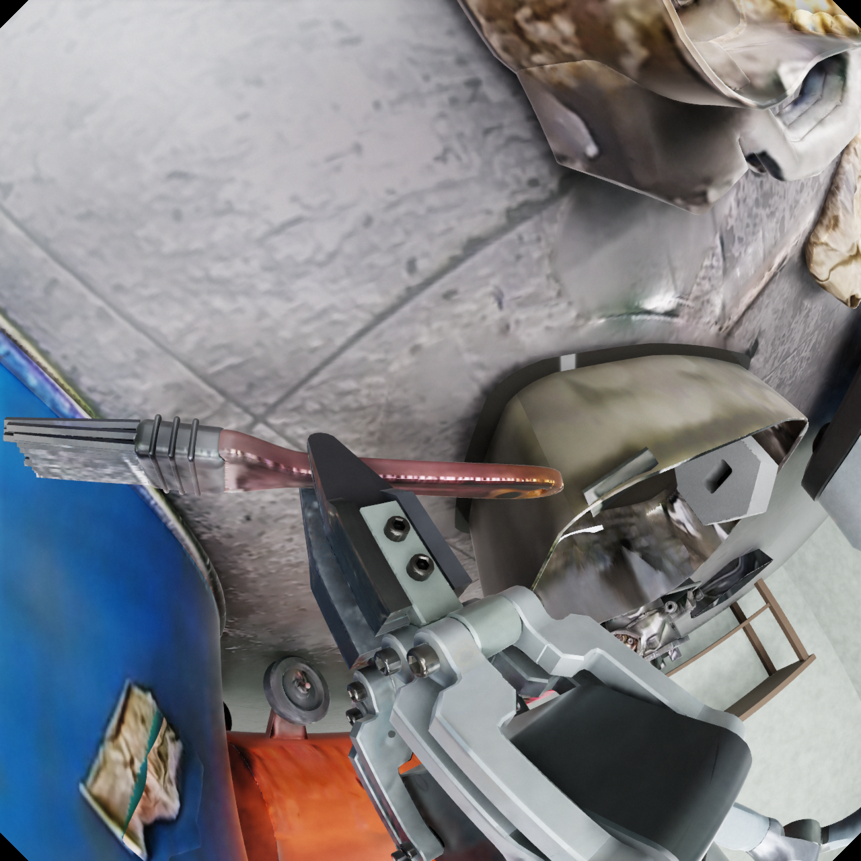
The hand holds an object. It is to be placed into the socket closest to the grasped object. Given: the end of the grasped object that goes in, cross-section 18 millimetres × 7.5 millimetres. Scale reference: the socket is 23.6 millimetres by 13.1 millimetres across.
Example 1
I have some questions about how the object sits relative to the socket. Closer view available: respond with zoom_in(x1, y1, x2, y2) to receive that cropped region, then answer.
zoom_in(360, 250, 840, 730)
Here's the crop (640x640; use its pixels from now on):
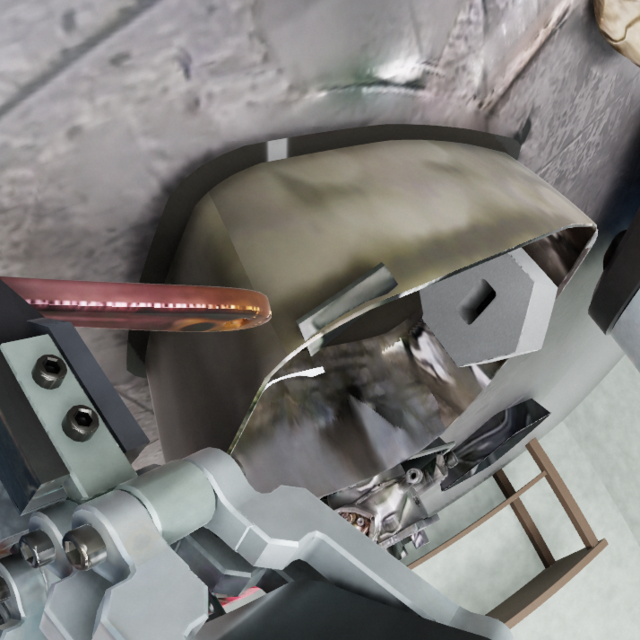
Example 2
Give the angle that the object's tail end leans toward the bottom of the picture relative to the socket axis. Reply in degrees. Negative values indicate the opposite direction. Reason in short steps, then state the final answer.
Leading end at [264, 312]
50 mm back along its center line: [120, 306]
If it were straight, that would be at [120, 302]
The difference has a component of 4.3 px toward the bottom of the picture
At about 4.04 px/mm, that's 4.3 / 4.04 = 1.1 mm
Its tail end leans asin(1.1 / 50) = 1° that way, so its leading end points toward the top of the picture
=> 1
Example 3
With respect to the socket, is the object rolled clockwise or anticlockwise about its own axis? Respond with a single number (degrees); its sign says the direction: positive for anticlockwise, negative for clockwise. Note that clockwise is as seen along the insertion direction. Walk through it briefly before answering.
Across its leading end, its midline runs from [261, 300] to [267, 323]
Matched to the socket, that would run from [258, 303] to [270, 321]
So it's rolled about 22° clockwise
=> -22
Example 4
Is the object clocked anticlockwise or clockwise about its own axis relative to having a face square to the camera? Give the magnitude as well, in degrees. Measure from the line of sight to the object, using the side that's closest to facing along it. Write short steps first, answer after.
Across its leading end, its midline runs from [261, 300] to [267, 323]
Square to the camera, that would run from [264, 299] to [263, 324]
So it's rolled about 22° anticlockwise
=> 22 degrees anticlockwise
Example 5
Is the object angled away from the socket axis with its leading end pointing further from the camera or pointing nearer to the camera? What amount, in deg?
0 degrees
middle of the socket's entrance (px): [475, 301]
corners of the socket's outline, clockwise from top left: [482, 276], [497, 294], [468, 326], [454, 308]
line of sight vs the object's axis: 45 degrees
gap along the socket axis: 163.4 mm
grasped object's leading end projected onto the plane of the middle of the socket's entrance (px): [475, 321]
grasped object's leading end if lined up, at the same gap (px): [266, 279]
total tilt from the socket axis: 1 degree
